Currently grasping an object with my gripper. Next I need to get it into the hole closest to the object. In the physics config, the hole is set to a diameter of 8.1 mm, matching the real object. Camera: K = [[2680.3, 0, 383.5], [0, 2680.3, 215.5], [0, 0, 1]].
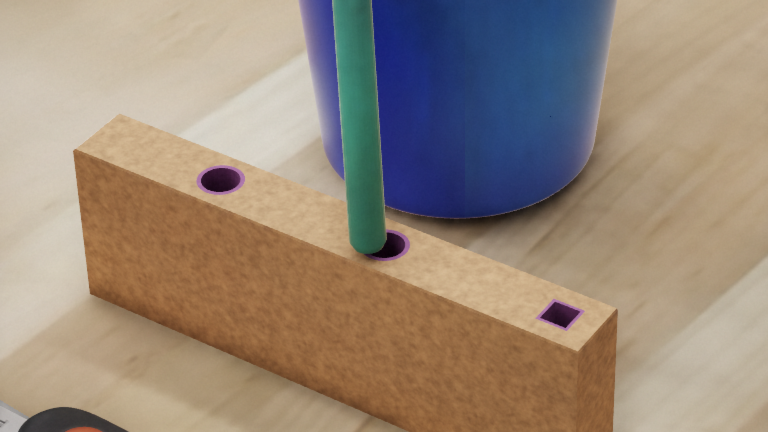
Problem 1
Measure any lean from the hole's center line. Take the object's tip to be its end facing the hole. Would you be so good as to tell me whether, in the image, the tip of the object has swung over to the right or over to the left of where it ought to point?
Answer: It has swung 2° over to the right.
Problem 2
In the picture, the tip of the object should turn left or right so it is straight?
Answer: left
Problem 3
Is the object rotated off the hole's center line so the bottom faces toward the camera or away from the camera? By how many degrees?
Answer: toward, 12 deg
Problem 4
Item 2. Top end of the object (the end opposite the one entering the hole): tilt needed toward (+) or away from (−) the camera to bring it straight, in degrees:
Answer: 12°
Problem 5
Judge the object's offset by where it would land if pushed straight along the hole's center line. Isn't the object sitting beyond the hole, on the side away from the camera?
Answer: No
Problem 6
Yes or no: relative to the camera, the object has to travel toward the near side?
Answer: No
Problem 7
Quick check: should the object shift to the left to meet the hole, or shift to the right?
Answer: It should shift to the right.
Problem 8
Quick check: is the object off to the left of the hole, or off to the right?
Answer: It's off to the left.
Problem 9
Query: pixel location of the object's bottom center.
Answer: (368, 247)
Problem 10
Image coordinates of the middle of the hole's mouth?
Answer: (384, 245)
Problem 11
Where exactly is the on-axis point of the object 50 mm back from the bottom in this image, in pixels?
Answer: (352, 10)
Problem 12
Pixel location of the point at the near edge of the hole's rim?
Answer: (385, 258)
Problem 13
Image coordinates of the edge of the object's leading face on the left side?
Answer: (349, 248)
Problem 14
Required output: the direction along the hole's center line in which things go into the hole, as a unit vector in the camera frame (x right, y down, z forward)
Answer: [0.02, 0.79, 0.62]
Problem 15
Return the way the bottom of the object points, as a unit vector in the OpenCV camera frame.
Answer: [0.06, 0.89, 0.45]
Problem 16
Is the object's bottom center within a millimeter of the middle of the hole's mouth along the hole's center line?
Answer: yes
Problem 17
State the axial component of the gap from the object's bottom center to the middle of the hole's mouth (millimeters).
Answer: 1.0 mm
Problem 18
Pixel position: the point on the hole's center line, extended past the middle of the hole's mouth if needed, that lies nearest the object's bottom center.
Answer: (384, 241)
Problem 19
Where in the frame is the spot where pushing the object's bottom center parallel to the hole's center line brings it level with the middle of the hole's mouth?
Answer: (368, 251)
